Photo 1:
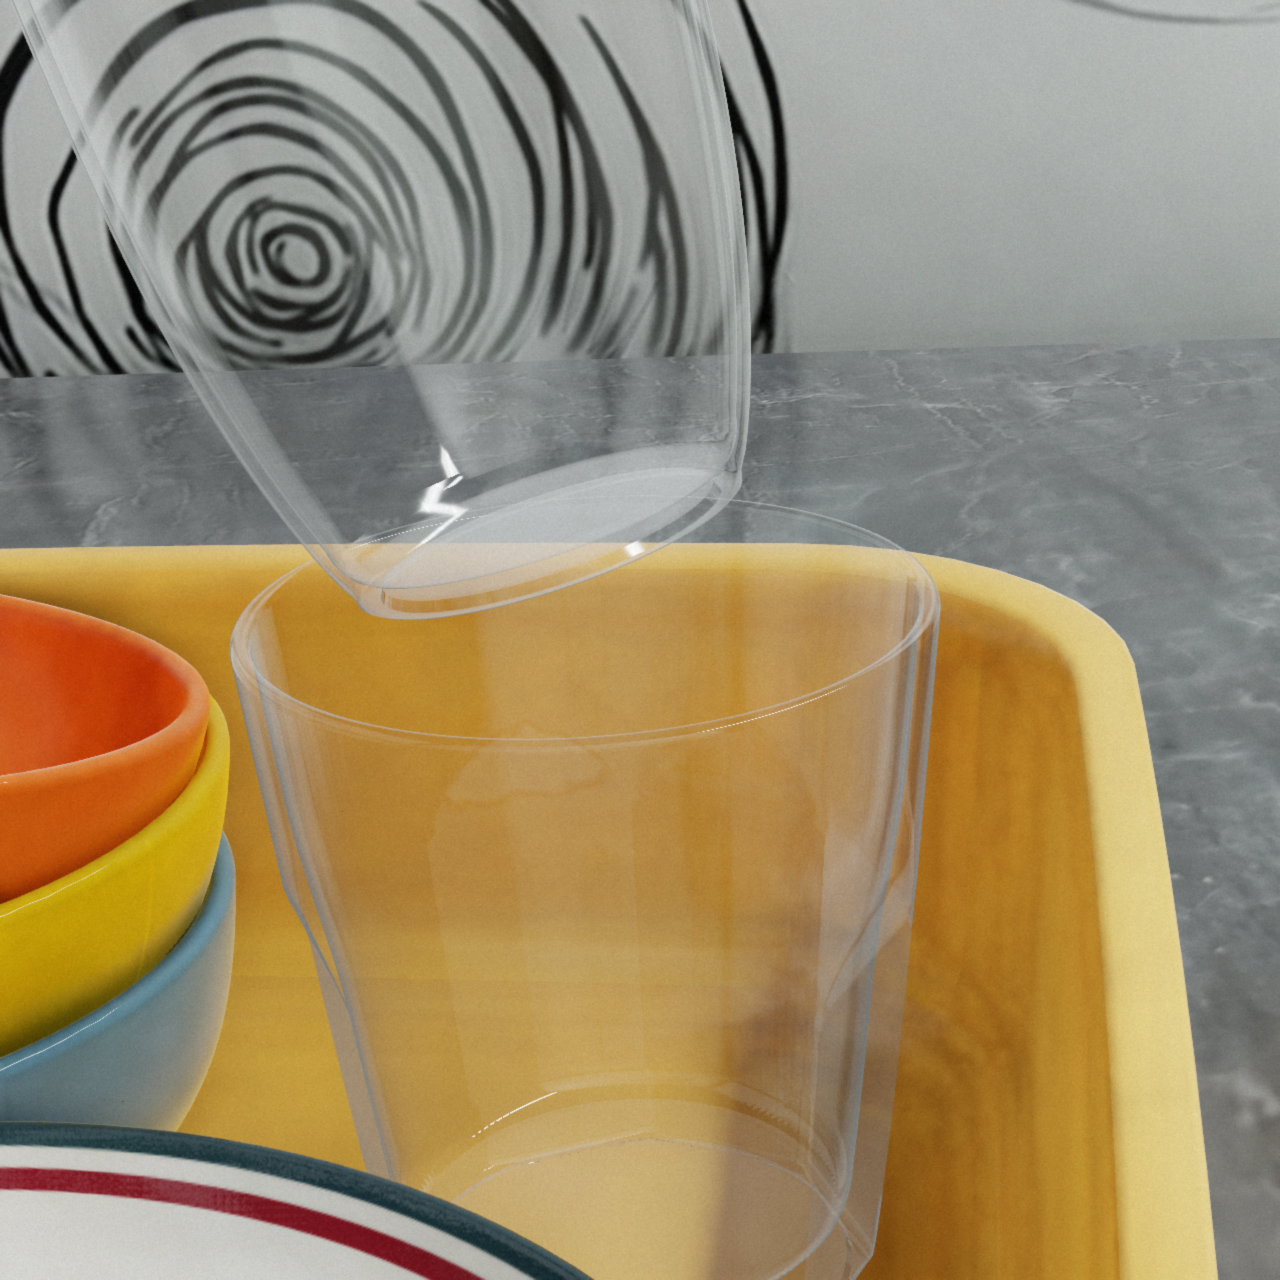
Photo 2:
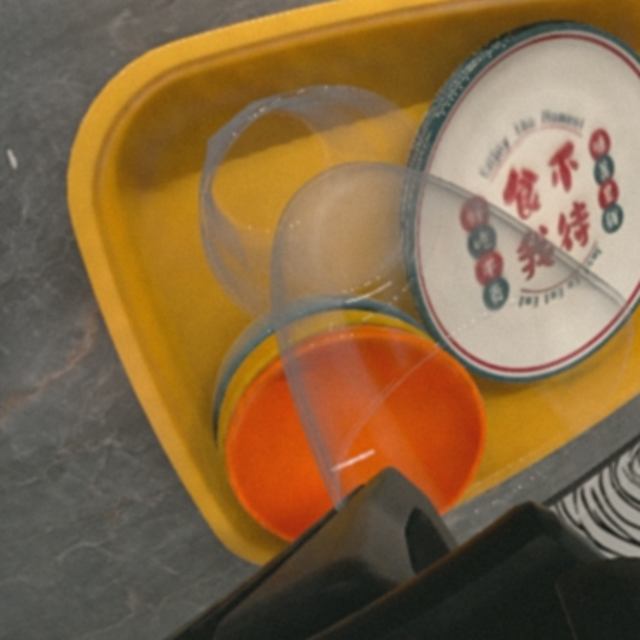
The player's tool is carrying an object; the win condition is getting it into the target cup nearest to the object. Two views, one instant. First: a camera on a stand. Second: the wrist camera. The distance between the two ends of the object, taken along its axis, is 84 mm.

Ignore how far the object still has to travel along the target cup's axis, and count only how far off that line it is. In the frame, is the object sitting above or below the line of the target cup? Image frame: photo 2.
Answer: Below

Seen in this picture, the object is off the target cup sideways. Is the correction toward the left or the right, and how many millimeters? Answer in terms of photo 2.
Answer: Toward the left, 2.6 mm

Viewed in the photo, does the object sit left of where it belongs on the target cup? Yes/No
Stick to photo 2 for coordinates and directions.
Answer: No

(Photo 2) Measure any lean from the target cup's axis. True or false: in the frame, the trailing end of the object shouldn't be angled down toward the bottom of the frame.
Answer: True

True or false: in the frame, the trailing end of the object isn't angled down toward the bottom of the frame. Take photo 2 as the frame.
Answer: False

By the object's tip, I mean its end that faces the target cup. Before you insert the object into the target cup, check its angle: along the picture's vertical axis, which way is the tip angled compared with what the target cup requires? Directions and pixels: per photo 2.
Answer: Up
